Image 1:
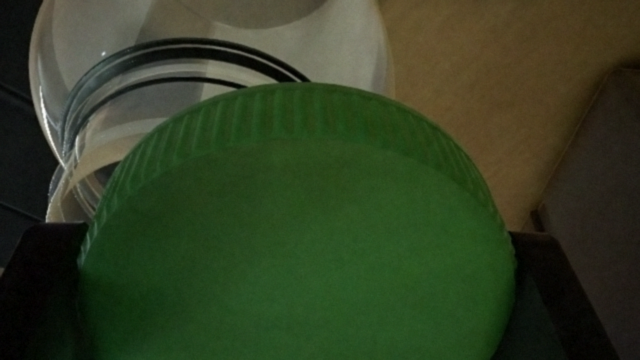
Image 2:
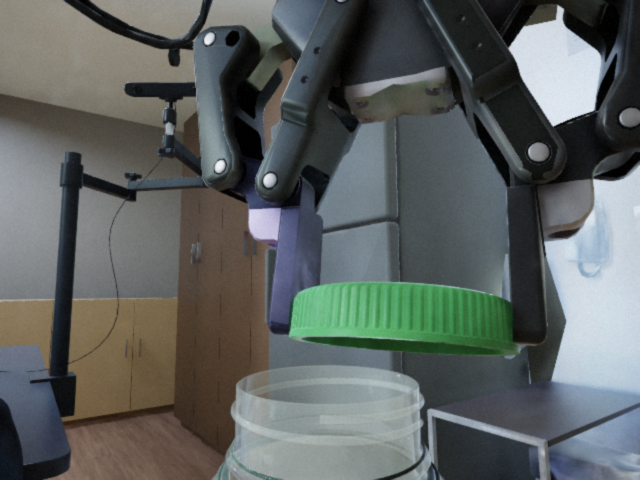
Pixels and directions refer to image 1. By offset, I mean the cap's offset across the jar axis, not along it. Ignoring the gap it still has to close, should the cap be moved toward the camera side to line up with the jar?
No

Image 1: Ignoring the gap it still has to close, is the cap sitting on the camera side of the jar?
Yes

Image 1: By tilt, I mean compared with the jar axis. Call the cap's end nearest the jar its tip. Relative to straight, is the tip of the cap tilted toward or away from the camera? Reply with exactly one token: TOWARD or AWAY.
AWAY

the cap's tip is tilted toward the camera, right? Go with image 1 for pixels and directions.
no

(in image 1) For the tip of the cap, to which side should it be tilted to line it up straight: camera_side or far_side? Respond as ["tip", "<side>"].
["tip", "camera_side"]

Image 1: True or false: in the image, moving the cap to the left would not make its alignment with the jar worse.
True

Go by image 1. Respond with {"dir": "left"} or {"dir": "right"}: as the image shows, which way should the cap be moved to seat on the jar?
{"dir": "left"}
